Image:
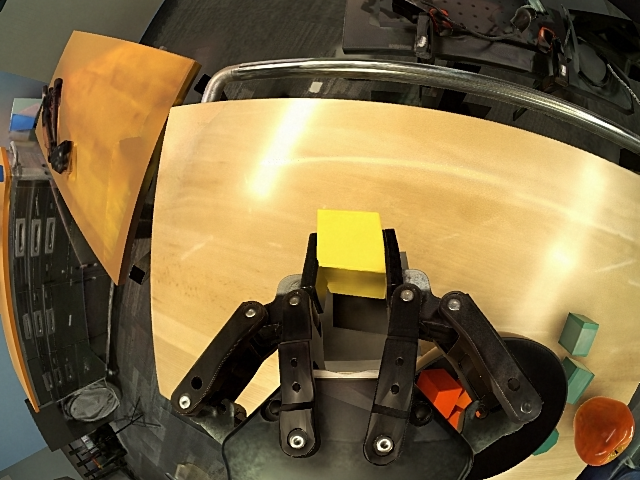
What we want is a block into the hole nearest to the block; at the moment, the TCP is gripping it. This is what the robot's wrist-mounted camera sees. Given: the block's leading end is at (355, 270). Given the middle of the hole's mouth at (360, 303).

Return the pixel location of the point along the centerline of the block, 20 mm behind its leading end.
(353, 255)

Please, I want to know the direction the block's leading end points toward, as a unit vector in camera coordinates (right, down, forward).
[0.19, 0.49, 0.85]

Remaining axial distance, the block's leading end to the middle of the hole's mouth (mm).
5.7 mm

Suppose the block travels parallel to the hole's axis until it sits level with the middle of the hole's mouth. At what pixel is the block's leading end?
(355, 275)

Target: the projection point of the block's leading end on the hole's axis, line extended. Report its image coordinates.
(361, 299)

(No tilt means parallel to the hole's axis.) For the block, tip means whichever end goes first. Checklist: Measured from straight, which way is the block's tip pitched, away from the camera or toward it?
The tip is pitched 8.2° away from the camera.

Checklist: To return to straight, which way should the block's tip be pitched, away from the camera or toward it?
The tip should be pitched 8.2° toward the camera.

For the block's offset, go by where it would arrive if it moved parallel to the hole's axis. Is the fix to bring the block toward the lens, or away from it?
Toward the lens, 19.0 mm.

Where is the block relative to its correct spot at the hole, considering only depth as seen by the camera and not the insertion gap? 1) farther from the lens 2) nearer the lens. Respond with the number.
1

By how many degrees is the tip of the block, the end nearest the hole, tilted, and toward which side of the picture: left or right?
4.7° to the right

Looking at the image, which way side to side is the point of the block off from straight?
Right
